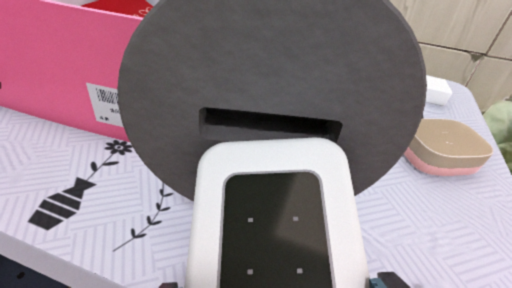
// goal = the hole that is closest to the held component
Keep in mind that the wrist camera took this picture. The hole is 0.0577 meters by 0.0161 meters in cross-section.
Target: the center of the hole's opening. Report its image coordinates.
(269, 130)
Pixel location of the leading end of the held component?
(271, 146)
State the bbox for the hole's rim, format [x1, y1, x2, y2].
[198, 106, 344, 151]
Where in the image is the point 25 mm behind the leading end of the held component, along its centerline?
(273, 204)
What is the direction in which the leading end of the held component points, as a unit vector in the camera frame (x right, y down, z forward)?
[0.00, -0.85, 0.52]
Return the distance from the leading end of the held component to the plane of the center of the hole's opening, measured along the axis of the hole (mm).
3.6
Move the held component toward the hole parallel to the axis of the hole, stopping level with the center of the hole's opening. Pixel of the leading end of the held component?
(270, 140)
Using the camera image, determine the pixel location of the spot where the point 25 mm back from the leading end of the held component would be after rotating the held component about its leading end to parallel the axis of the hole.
(272, 193)
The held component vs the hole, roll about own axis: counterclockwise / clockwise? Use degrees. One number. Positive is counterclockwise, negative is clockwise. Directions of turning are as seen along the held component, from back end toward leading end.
11
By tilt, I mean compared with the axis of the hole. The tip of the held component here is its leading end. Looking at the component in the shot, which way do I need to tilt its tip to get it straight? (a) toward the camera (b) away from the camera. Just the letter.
b
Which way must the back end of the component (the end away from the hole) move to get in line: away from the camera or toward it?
Toward it
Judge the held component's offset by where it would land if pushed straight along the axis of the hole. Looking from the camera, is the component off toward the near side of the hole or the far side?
Far side
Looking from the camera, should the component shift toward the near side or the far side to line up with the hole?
Near side
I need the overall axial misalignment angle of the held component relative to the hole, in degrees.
19
